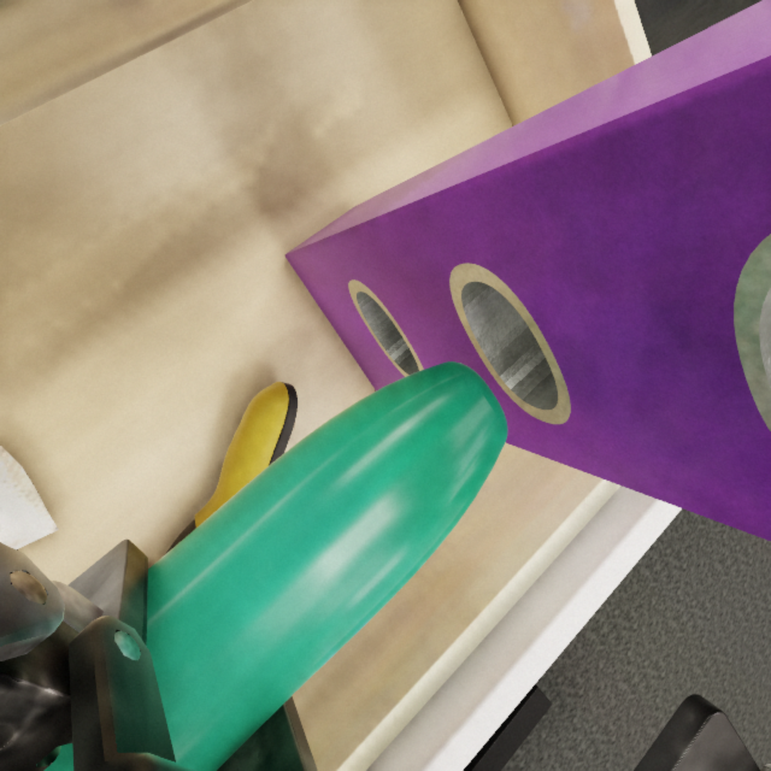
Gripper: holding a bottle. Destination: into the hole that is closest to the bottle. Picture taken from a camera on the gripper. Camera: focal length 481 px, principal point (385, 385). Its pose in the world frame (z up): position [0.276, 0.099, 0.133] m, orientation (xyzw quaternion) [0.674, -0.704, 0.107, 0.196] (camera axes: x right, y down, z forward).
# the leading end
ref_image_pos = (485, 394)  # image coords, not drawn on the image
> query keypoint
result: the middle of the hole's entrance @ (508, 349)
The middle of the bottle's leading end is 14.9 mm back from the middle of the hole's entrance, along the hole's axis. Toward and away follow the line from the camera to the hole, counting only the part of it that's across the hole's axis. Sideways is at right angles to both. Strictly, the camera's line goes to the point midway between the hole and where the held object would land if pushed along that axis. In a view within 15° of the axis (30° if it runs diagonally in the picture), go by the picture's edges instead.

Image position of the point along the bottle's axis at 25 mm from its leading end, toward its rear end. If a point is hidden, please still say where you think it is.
(416, 456)

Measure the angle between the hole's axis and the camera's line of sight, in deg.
61.0

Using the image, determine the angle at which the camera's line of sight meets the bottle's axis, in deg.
69.8

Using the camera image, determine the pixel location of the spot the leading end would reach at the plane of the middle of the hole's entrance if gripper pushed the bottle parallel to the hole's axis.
(523, 360)

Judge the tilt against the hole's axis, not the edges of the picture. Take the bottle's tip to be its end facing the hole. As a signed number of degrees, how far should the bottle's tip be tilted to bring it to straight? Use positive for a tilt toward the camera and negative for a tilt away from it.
-3.4°

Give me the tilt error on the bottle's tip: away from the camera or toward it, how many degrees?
Toward the camera, 3.4°

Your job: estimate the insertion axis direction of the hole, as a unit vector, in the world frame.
[0.57, -0.82, 0.00]

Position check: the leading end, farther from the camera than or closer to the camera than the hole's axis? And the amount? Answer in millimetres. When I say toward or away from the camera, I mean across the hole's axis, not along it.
1.5 mm closer

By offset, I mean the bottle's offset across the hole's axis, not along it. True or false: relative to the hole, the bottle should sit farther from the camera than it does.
True

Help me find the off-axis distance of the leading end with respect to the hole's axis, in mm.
5.0
